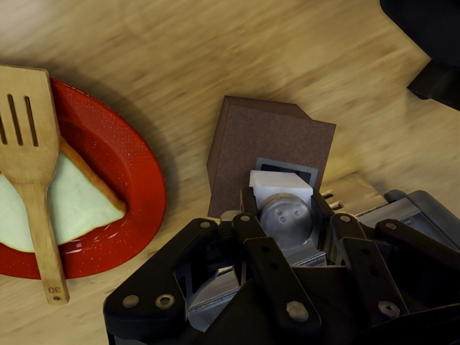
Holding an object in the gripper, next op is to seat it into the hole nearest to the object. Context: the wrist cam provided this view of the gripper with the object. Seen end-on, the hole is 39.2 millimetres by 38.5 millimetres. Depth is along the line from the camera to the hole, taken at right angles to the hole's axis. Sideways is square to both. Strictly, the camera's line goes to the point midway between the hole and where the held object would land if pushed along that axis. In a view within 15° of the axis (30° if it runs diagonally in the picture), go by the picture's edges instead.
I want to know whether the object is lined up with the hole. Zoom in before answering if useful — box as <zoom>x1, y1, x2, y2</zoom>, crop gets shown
<zoom>190, 110, 350, 270</zoom>
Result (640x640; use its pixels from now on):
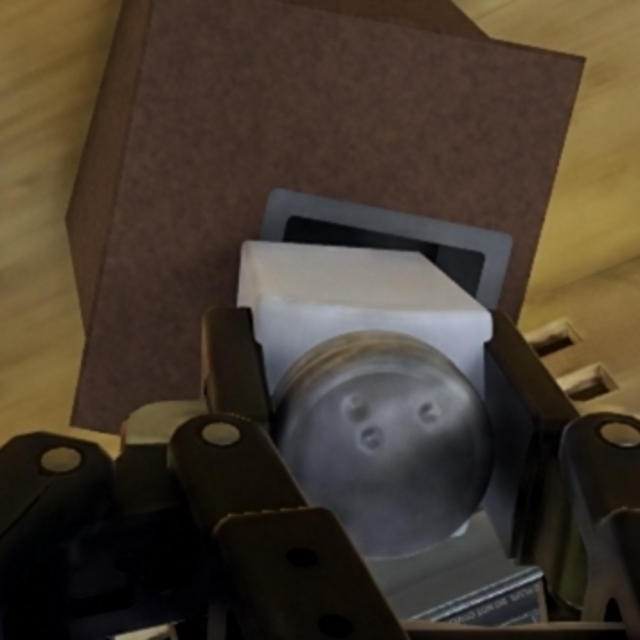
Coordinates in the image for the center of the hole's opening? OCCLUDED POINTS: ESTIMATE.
[364, 332]
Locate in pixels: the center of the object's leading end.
[323, 334]
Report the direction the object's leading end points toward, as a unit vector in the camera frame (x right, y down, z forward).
[0.03, -0.17, 0.98]
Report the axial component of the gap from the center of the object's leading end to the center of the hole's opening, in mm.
2.0 mm
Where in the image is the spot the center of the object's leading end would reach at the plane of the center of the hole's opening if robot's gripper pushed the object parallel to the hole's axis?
[322, 332]
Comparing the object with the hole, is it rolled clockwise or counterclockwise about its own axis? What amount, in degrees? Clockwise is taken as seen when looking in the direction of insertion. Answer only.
Counterclockwise, 7°
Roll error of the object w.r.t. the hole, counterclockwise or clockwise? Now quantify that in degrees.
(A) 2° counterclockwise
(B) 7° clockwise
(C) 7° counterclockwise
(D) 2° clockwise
C
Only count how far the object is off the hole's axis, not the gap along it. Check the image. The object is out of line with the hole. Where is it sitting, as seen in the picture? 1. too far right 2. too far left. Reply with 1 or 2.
2
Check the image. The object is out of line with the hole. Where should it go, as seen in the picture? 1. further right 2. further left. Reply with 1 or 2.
1
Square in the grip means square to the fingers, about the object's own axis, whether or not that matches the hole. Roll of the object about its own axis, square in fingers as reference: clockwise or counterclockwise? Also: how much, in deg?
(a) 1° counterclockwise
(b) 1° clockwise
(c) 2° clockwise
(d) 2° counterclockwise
c
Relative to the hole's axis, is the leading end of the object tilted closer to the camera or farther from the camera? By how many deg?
0°
